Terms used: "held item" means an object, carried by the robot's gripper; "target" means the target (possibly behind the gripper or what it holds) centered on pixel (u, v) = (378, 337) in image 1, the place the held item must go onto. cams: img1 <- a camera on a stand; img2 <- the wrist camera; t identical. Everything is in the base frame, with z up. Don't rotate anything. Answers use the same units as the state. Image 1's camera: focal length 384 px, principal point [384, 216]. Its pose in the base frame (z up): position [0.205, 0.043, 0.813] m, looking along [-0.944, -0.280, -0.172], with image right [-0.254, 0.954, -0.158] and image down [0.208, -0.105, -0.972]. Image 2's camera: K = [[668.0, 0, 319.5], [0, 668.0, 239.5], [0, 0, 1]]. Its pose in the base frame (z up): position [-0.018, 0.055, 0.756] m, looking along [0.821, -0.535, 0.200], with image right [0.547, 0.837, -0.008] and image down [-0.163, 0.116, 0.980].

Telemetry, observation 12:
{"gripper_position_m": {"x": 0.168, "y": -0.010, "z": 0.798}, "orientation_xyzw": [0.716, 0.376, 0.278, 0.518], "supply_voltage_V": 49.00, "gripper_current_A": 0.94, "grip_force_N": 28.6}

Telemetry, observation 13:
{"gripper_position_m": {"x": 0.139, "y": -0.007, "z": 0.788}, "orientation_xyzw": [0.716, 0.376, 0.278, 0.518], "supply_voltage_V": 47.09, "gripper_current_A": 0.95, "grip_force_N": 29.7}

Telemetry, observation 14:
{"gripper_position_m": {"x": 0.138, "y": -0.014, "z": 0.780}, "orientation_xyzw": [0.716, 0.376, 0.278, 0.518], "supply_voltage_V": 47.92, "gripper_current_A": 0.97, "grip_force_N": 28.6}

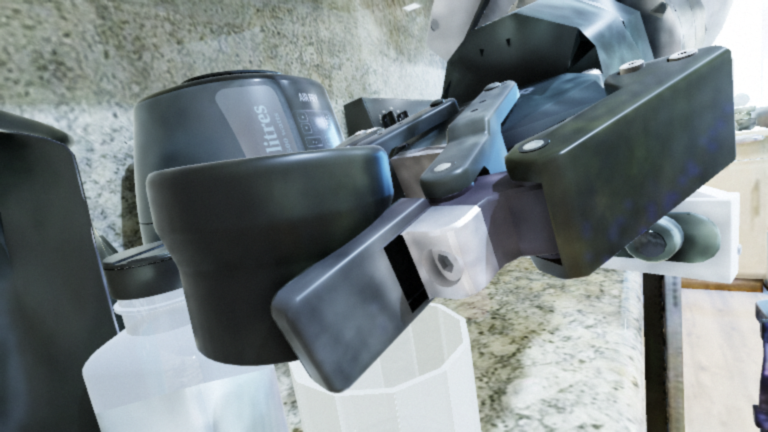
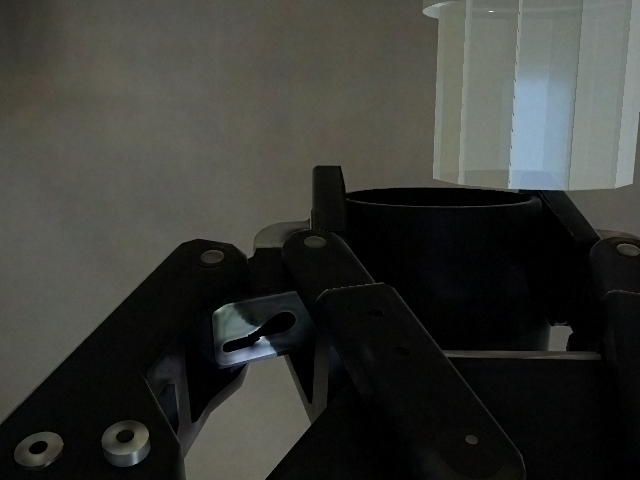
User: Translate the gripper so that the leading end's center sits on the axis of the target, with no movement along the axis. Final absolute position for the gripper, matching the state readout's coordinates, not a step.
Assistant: {"x": 0.140, "y": 0.006, "z": 0.780}
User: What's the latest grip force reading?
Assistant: 28.6 N
